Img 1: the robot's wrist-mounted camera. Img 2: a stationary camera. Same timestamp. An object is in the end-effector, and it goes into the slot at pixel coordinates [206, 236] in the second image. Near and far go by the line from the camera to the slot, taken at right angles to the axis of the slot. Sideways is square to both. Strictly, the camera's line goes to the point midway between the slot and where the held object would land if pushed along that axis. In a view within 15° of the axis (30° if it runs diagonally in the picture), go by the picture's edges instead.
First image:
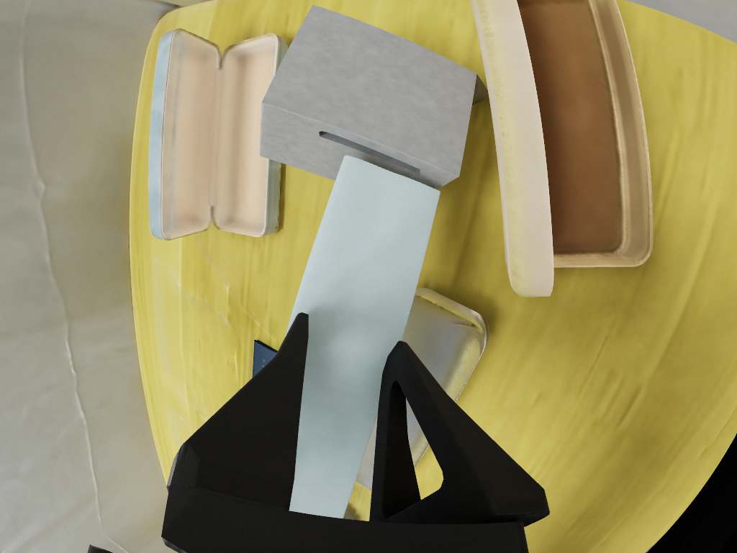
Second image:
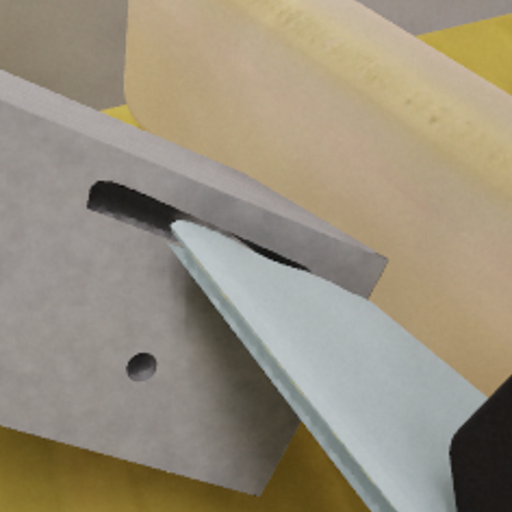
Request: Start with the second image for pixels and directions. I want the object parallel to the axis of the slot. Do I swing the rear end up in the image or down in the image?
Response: Up

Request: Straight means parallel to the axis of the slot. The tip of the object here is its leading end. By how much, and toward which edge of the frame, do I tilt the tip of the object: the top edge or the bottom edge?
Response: 4° toward the bottom edge

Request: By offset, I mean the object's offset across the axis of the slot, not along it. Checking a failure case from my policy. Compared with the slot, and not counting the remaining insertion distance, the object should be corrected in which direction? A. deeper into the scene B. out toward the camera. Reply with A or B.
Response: B

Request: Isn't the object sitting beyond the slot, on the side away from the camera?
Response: Yes
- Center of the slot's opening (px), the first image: (372, 151)
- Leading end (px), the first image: (395, 173)
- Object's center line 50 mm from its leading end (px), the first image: (359, 296)
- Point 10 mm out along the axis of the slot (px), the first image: (365, 173)
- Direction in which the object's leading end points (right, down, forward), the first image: [0.27, -0.96, 0.08]
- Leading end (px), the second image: (277, 268)
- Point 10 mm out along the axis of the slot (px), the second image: (232, 258)
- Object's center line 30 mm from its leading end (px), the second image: (381, 370)
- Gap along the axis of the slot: 5 mm
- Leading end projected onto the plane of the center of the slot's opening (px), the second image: (262, 257)
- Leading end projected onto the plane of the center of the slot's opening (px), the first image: (398, 161)
